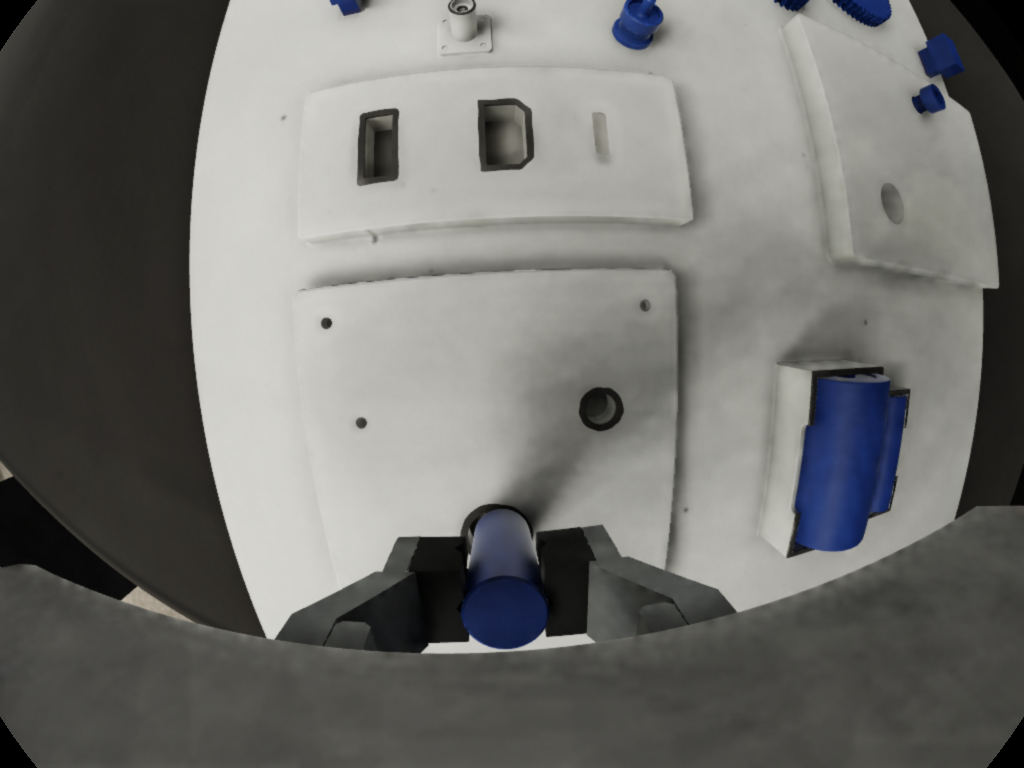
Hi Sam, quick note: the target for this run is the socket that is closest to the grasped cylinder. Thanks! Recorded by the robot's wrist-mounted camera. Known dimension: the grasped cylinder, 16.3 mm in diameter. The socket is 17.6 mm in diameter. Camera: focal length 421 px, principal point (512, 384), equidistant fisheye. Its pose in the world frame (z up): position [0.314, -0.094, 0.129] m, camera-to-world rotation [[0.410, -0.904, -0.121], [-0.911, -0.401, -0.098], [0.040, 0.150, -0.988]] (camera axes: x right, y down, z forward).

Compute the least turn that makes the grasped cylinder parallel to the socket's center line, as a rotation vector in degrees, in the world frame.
[5, -10, 0]
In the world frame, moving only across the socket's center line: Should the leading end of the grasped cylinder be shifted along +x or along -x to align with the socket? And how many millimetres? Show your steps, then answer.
Move right ≈ -1.5 mm, along [0.42, -0.91, 0.00]
Move to the far side ≈ 2.3 mm, along [-0.91, -0.42, 0.00]
x: -1.5 × 0.42 + 2.3 × -0.91 = -2.7 mm
Answer: 2.7 mm -x
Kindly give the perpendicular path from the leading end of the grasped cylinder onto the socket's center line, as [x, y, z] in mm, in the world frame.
[-2.7, 0.4, 0.0]
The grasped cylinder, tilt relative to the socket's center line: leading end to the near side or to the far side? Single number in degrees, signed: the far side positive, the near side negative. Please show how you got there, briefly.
Leading end at (502, 534)
30 mm back along its center line: (503, 574)
If it were straight, that would be at (504, 595)
The difference has a component of 19.7 px to the near side
At about 3.41 px/mm, that's 19.7 / 3.41 = 5.8 mm
Its rear end leans asin(5.8 / 30) = 11° that way, so its leading end points to the far side
Answer: +11
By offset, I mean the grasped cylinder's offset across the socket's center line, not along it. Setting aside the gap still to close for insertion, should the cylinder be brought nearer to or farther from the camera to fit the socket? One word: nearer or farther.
farther
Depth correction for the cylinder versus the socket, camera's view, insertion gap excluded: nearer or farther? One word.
farther
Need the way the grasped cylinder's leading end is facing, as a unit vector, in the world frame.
[-0.17, -0.08, -0.98]
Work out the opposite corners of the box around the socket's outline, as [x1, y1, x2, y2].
[468, 510, 526, 560]
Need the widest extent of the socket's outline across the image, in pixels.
58
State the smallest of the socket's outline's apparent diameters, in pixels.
50
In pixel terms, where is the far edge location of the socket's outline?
(497, 560)
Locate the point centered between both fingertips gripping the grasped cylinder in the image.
(502, 558)
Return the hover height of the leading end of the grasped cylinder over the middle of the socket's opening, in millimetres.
3.0
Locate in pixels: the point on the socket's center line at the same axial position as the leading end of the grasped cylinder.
(497, 541)
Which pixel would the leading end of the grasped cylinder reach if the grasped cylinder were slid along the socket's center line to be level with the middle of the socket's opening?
(501, 529)
